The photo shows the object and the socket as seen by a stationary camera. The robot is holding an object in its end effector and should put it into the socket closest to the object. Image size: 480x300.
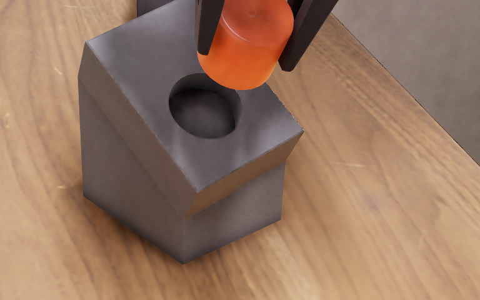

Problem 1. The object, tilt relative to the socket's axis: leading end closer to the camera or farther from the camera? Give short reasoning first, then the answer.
If it were straight, the object would be seen about 37° from end-on
It's seen about 38° from end-on
Its rear end leans 38 - 37 = 1° farther from the camera, so its leading end points closer to the camera
So: closer
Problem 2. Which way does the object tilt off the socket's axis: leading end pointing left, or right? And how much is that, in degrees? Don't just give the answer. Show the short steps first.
Leading end at (235, 56)
20 mm back along its center line: (251, 22)
If it were straight, that would be at (250, 23)
The difference has a component of 0.4 px right
At about 3.06 px/mm, that's 0.4 / 3.06 = 0.1 mm
Its rear end leans asin(0.1 / 20) = 0° that way
So: 0°
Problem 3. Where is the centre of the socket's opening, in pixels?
(205, 105)
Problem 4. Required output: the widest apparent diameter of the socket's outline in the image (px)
76 px
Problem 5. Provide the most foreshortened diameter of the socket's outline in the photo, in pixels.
63 px
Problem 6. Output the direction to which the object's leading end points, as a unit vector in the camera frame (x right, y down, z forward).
[-0.27, 0.48, 0.83]
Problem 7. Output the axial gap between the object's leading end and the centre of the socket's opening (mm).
34.2 mm
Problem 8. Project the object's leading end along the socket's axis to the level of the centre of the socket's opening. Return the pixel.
(212, 106)
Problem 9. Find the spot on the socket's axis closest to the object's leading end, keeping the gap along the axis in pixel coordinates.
(228, 55)
